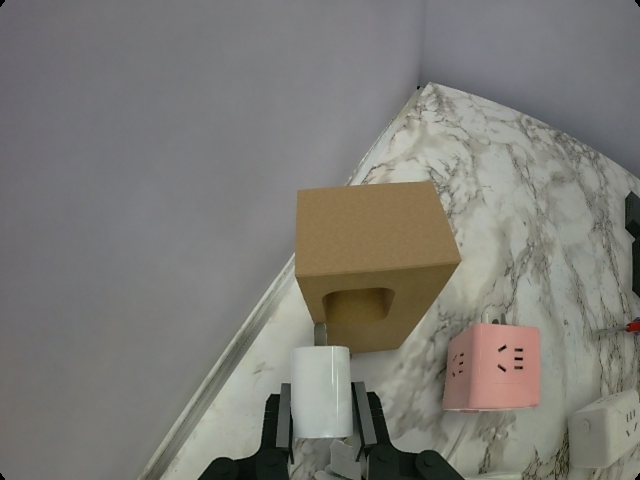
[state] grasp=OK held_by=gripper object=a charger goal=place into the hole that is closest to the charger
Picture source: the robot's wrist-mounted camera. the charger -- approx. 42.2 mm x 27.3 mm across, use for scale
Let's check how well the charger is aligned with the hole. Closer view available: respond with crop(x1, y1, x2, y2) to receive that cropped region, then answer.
crop(200, 210, 460, 470)
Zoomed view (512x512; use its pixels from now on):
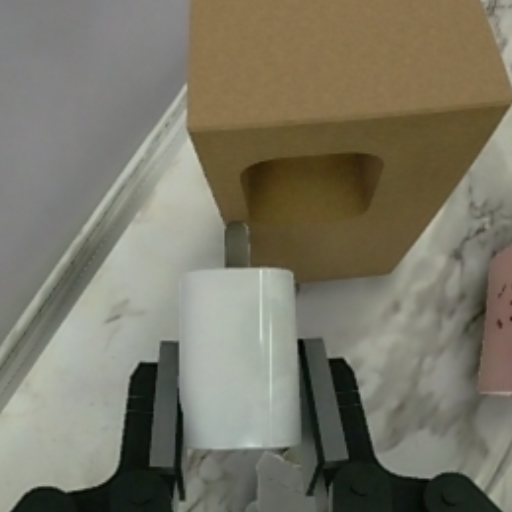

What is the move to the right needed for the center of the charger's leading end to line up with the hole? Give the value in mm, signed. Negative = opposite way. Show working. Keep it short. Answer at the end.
Leading end at (237, 228), hole at (310, 195)
Gap along the axis ≈ 0.3 mm
Pushed straight in, it lands at (237, 227)
Its miss has a component of 74.6 px to the left
Scale that way ≈ 3.94 px/mm
Offset = 74.6 / 3.94 = 18.9 mm
Answer: 18.9

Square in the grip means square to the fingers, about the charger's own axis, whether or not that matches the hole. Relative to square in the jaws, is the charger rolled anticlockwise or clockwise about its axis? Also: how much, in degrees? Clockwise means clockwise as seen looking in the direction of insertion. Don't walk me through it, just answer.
Anticlockwise, 5°

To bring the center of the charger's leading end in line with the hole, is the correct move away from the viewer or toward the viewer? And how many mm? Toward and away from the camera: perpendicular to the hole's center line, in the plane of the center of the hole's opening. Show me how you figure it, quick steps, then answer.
Leading end at (237, 228), hole at (310, 195)
Gap along the axis ≈ 0.3 mm
Pushed straight in, it lands at (237, 227)
Its miss has a component of 27.3 px away from the viewer
Scale that way ≈ 1.23 px/mm
Offset = 27.3 / 1.23 = 22.2 mm
Answer: Toward, 22.2 mm

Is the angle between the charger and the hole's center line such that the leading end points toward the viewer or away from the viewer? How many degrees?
0°

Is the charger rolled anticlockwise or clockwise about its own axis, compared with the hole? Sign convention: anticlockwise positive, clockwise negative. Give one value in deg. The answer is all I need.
-3

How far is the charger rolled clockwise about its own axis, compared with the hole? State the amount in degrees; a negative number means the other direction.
3
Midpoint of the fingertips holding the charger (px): (241, 379)
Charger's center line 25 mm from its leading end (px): (239, 318)
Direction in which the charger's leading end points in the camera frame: [-0.02, -0.82, 0.58]
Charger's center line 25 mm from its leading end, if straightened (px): (240, 318)
